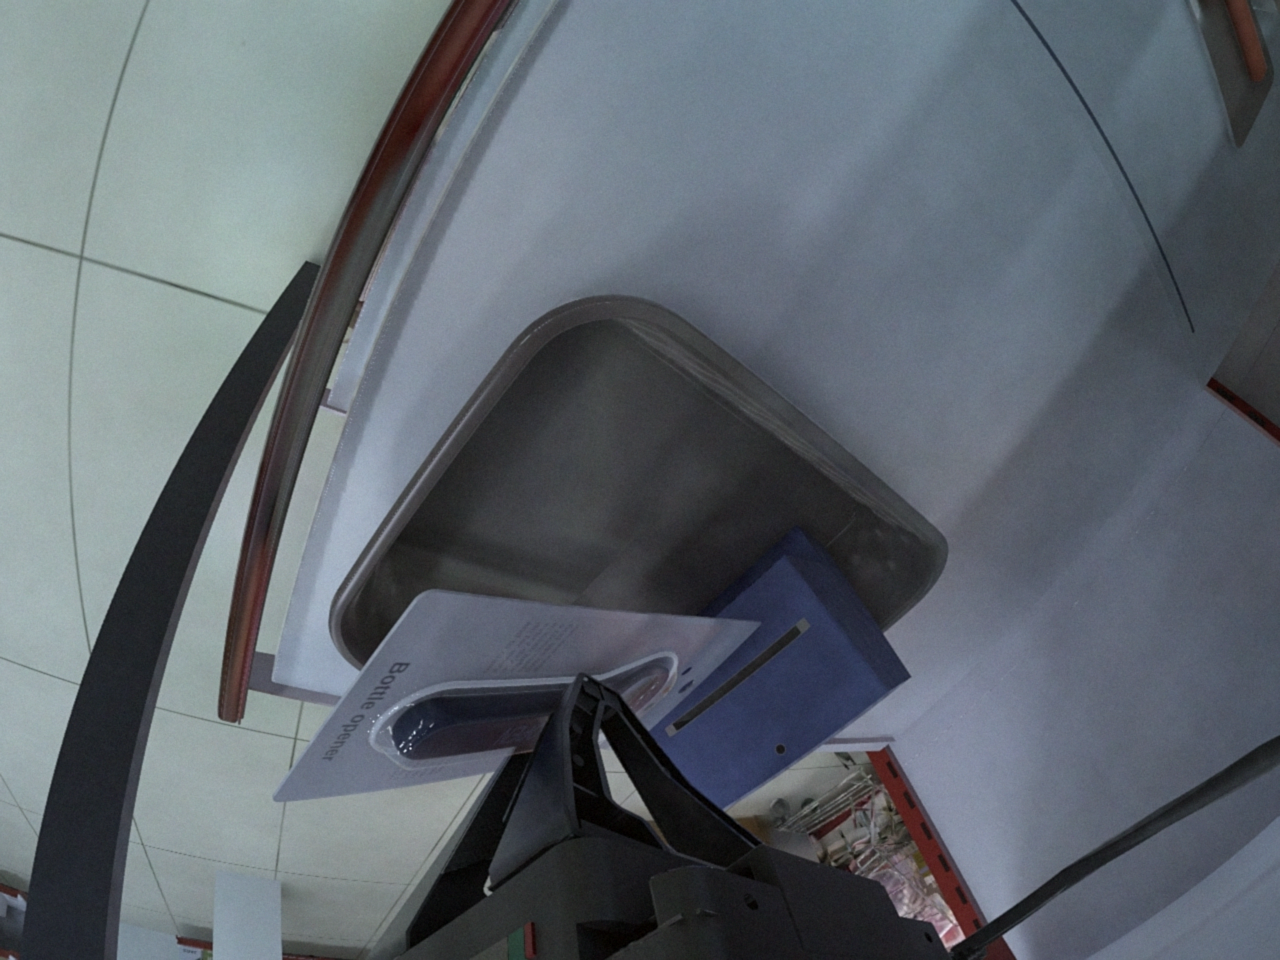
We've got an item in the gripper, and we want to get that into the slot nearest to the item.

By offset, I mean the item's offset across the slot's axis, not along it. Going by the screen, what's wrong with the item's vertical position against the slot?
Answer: It's high

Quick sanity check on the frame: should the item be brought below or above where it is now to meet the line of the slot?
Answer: Below

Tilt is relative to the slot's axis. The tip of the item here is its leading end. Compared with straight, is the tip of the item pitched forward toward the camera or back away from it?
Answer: The tip is pitched back away from the camera.

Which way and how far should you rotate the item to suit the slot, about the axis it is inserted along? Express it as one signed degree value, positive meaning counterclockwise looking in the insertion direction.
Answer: -5°
